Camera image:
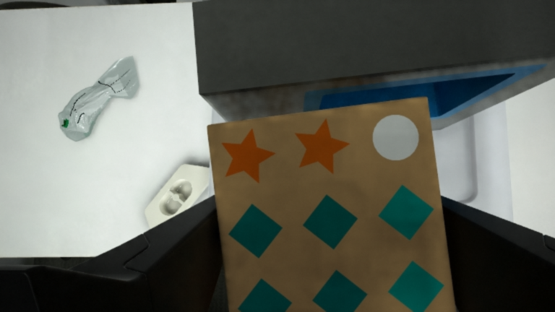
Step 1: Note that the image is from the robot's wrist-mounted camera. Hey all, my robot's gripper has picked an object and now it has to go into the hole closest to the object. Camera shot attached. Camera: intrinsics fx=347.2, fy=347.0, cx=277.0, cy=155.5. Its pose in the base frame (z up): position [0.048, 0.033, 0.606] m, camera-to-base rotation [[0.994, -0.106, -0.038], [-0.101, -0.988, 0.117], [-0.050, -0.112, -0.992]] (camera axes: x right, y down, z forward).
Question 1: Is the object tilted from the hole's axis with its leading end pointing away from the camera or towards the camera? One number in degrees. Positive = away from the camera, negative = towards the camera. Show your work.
If it were straight, the object would be seen about 78° from end-on
It's seen about 84° from end-on
Its back end leans 84 - 78 = 6° away from the camera, so its leading end points towards the camera
Answer: -6
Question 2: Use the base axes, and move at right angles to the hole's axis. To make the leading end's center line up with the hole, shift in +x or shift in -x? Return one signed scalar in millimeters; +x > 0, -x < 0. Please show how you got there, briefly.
Move right ≈ 29.9 mm, along [0.98, 0.00, 0.19]
Move away from the camera ≈ 26.0 mm, along [0.19, 0.00, -0.98]
x: 29.9 × 0.98 + 26.0 × 0.19 = 34.2 mm
Answer: +34.2
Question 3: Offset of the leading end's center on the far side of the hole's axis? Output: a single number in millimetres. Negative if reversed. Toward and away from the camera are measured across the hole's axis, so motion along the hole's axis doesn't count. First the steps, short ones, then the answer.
Leading end at (309, 121), hole at (392, 108)
Gap along the axis ≈ 5.7 mm
Pushed straight in, it lands at (307, 104)
Its miss has a component of 16.2 px towards the camera
Scale that way ≈ 0.62 px/mm
Offset = 16.2 / 0.62 = 26.1 mm
Answer: -26.1
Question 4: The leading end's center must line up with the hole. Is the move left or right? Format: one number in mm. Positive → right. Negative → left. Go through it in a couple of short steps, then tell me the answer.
Leading end at (309, 121), hole at (392, 108)
Gap along the axis ≈ 5.7 mm
Pushed straight in, it lands at (307, 104)
Its miss has a component of 83.4 px left
Scale that way ≈ 2.79 px/mm
Offset = 83.4 / 2.79 = 29.9 mm
Answer: +29.9
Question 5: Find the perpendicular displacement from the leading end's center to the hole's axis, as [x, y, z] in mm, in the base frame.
[34.3, 0.0, -19.8]
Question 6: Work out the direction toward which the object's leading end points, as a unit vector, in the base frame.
[-0.01, 1.00, 0.10]
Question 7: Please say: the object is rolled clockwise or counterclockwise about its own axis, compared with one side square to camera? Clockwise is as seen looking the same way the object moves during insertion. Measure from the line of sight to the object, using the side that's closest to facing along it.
Clockwise
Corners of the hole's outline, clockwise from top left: (322, 94), (519, 72), (439, 116), (313, 130)
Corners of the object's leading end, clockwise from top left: (205, 121), (429, 93), (373, 120), (238, 137)
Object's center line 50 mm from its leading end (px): (327, 268)
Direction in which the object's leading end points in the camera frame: [-0.12, -0.99, 0.02]
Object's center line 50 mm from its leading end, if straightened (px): (326, 272)
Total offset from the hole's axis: 39.6 mm
